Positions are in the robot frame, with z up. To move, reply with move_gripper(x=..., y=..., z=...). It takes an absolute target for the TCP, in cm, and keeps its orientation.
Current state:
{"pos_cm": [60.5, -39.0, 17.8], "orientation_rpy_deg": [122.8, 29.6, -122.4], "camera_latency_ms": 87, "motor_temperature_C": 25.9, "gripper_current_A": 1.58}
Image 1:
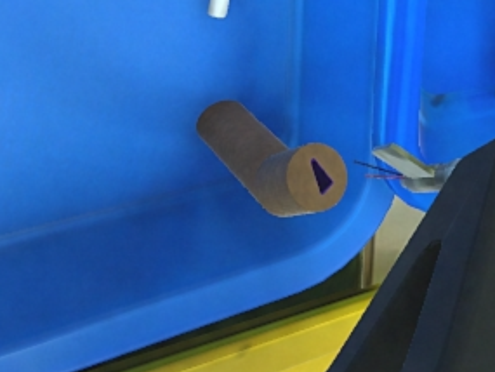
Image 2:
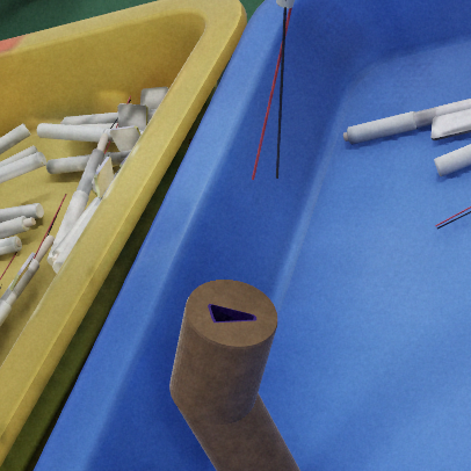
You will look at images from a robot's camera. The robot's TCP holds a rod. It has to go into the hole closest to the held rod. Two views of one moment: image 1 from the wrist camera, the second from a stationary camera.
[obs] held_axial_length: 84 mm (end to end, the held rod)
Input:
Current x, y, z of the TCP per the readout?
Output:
[60.5, -39.0, 17.8]
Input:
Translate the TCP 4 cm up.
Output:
move_gripper(x=60.5, y=-39.0, z=21.8)
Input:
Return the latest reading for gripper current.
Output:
1.58 A
